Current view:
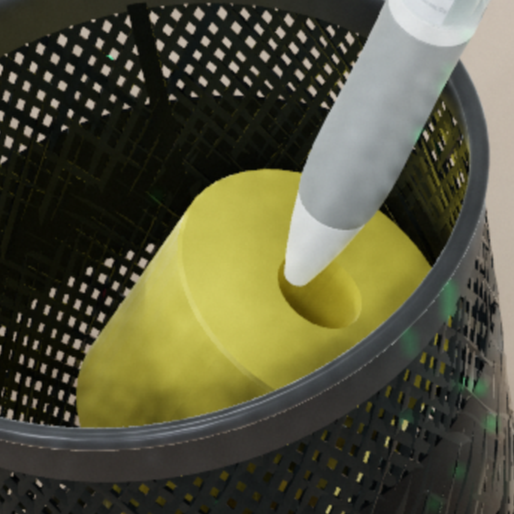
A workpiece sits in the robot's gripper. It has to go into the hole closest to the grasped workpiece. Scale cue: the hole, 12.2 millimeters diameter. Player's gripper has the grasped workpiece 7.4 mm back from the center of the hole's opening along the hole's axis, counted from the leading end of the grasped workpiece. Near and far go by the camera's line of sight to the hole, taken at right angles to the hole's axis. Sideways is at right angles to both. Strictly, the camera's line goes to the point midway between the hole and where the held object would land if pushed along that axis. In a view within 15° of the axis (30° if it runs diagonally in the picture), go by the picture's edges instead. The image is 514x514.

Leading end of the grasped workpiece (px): [296, 276]
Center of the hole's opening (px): [319, 290]
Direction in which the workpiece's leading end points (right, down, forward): [-0.32, 0.64, 0.70]
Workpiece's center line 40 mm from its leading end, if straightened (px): [448, 76]
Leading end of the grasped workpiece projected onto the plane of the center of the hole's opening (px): [270, 310]
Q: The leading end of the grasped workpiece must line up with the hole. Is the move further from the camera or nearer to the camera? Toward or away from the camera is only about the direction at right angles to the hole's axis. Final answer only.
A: Further
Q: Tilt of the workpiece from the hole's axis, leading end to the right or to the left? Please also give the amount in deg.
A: Right, 6.8°
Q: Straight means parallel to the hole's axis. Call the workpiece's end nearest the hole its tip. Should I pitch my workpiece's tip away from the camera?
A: No.
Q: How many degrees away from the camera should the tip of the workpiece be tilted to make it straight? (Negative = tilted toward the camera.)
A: -5.7°
